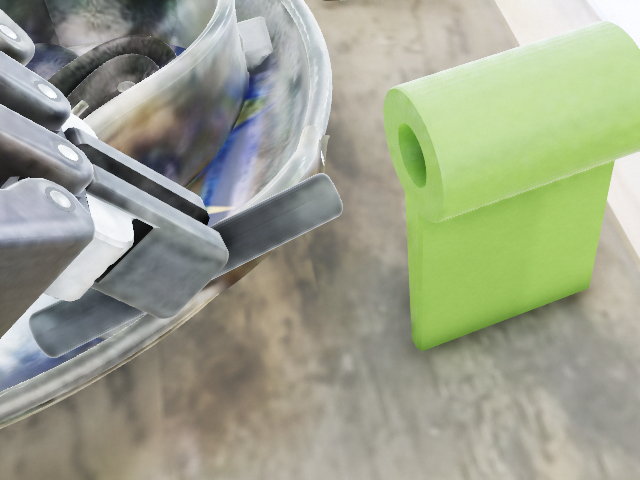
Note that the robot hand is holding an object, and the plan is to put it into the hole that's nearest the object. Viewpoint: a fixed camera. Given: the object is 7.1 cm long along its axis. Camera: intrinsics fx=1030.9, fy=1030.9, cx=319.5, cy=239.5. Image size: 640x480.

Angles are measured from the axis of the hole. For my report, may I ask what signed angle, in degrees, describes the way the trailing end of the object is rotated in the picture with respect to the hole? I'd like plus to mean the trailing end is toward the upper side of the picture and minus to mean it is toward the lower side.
-7.7°

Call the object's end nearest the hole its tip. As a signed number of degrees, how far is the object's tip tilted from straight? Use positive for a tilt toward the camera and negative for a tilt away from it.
+7.0°

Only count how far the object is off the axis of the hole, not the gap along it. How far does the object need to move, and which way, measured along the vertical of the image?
2.0 mm toward the top

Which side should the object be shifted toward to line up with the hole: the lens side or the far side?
the lens side

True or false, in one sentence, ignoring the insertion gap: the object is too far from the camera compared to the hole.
True, it is too far from the camera.

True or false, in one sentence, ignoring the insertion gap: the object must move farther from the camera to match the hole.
False, it must not move farther from the camera.
